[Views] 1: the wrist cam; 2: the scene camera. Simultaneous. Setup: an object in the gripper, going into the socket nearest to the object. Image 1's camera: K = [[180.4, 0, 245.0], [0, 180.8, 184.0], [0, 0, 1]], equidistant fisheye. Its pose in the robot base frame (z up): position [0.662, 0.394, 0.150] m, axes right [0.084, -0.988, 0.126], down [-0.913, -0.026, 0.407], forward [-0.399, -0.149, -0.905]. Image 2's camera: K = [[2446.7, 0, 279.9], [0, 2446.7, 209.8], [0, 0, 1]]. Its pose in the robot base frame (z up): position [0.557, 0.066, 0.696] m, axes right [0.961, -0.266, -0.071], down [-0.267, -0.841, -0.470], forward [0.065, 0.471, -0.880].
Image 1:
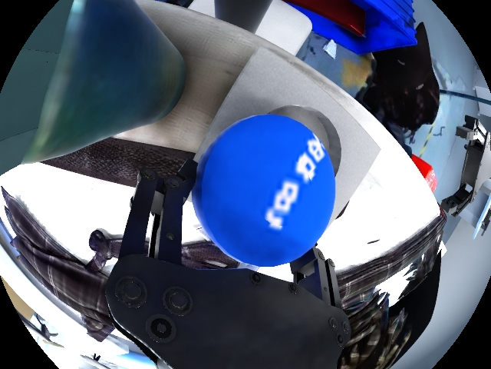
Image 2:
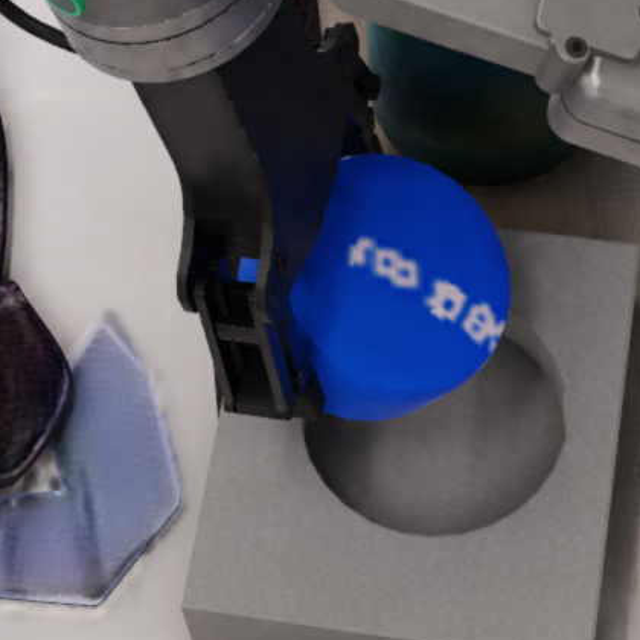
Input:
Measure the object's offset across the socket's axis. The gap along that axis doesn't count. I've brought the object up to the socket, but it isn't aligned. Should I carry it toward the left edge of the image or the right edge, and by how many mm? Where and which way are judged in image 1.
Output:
The right edge, 32 mm
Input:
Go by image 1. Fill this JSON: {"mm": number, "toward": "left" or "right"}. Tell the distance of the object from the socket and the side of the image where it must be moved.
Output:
{"mm": 32, "toward": "right"}
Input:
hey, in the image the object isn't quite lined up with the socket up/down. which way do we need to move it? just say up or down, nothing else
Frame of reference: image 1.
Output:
up
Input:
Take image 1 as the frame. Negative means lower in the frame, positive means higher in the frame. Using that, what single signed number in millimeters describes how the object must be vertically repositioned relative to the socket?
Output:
+11 mm
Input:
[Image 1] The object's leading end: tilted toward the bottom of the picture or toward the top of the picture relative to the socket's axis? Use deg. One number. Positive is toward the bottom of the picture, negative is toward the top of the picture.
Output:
22
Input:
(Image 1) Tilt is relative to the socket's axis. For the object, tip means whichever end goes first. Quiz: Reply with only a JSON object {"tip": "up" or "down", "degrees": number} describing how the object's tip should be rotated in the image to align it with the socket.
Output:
{"tip": "up", "degrees": 22}
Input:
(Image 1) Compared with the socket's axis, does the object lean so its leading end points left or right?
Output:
left
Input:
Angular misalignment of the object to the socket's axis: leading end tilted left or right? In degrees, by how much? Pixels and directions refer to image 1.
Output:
14 degrees left
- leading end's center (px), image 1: [256, 191]
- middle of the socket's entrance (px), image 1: [296, 161]
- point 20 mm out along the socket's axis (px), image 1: [308, 170]
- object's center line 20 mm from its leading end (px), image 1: [273, 192]
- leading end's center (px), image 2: [355, 299]
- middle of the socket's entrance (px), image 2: [433, 409]
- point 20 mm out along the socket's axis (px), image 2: [432, 381]
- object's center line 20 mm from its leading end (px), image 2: [384, 276]
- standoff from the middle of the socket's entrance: 21 mm
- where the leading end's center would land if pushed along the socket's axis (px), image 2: [358, 330]
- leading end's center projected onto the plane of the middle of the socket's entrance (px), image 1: [250, 177]
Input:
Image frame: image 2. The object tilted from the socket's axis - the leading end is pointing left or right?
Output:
left
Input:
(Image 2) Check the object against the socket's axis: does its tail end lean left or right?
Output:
right
